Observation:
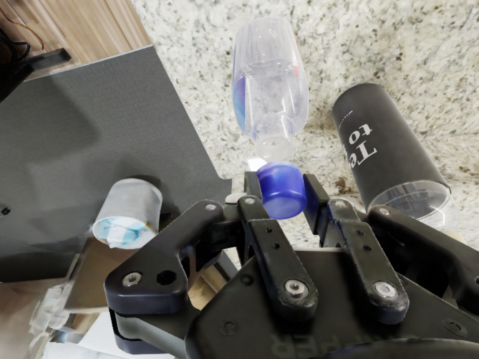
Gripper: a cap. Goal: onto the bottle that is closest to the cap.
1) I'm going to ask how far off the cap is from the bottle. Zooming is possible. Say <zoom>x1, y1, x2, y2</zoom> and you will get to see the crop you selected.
<zoom>210, 90, 330, 210</zoom>
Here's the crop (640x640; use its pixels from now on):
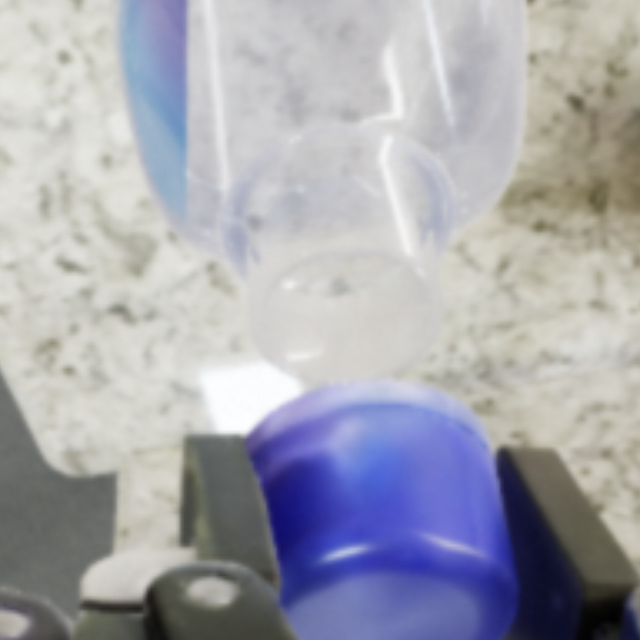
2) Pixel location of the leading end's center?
(361, 467)
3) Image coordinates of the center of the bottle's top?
(346, 317)
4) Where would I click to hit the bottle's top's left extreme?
(249, 329)
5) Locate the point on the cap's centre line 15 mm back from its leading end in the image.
(374, 567)
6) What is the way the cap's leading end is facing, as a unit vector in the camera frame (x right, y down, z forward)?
[-0.01, -0.76, 0.65]
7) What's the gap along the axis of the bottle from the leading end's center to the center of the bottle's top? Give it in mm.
25 mm
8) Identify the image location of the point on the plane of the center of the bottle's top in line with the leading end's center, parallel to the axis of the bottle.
(346, 327)
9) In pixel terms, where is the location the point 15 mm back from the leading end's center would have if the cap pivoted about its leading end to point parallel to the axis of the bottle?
(371, 566)
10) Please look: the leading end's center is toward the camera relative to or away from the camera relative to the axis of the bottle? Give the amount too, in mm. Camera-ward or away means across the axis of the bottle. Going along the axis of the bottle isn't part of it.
2 mm away
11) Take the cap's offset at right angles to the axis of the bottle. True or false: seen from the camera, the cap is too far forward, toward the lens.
False
